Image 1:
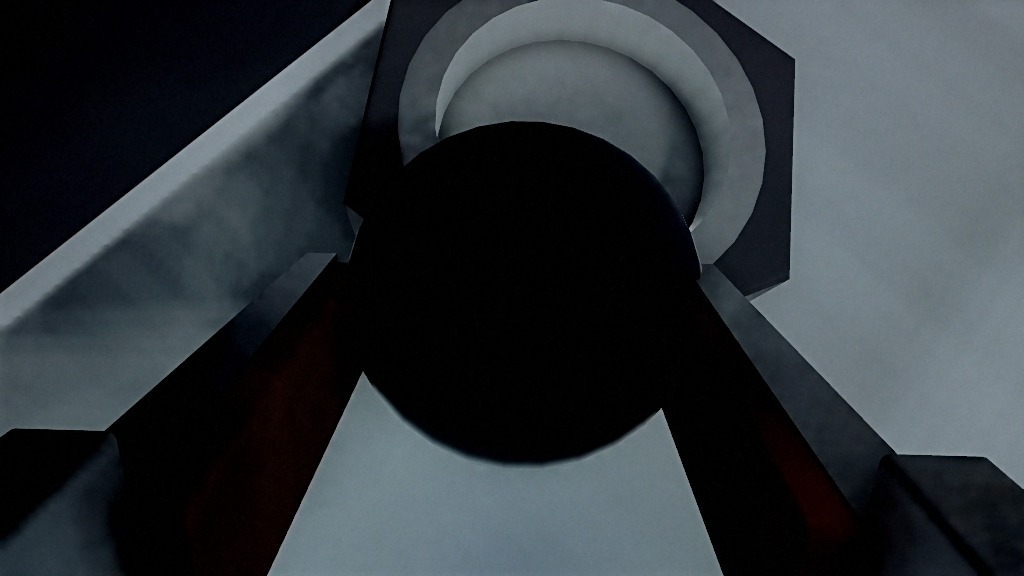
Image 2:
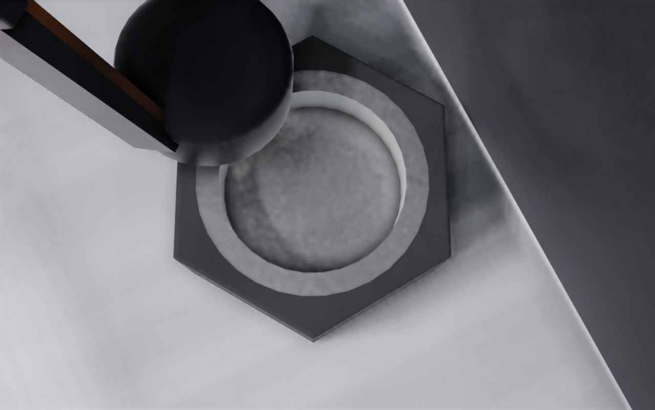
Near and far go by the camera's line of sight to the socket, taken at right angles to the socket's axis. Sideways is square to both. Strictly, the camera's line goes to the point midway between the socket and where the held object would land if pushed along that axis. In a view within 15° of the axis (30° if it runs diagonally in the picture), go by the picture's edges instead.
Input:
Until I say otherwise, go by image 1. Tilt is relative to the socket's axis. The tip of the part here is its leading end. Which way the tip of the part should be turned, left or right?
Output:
It should be turned to the left.
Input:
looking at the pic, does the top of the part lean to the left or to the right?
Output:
left
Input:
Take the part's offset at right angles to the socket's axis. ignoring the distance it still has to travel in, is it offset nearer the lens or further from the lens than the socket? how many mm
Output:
nearer the lens, 35.7 mm
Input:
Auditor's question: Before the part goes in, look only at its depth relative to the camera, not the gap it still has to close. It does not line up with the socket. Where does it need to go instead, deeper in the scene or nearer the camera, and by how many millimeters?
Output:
Deeper in the scene, 35.7 mm
